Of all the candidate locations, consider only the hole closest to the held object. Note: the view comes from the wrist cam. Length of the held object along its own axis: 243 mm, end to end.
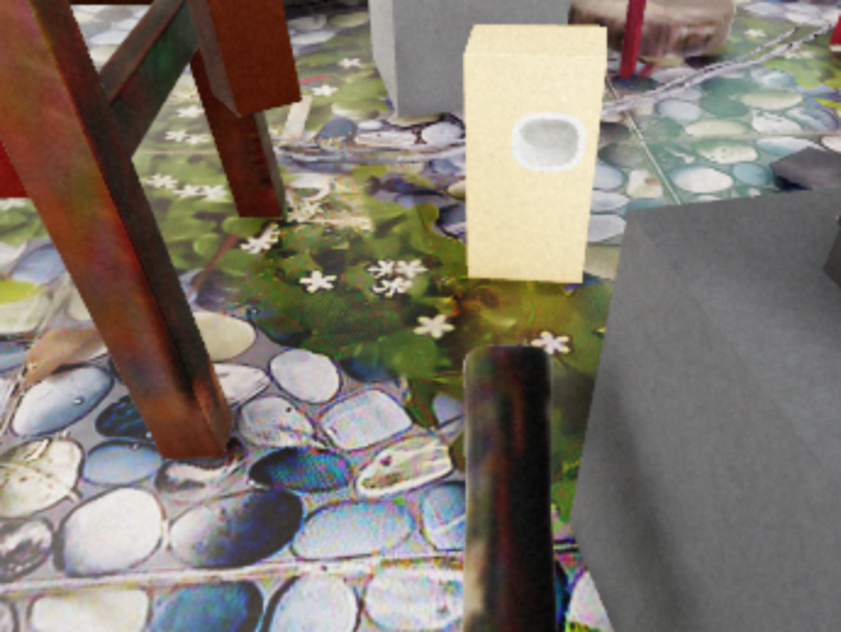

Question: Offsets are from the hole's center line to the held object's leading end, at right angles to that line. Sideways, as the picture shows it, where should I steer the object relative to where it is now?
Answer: Further right
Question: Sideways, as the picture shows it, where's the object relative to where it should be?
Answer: Too far left
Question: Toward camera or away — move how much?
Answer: 16.1 mm away from the camera.
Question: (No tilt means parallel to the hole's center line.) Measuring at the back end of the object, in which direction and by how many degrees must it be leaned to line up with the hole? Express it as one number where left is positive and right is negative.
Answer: +6.2°
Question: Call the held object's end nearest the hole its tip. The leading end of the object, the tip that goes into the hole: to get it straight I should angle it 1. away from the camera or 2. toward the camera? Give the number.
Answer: 1
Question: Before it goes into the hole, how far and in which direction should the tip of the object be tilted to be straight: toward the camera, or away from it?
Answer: 12.6° away from the camera
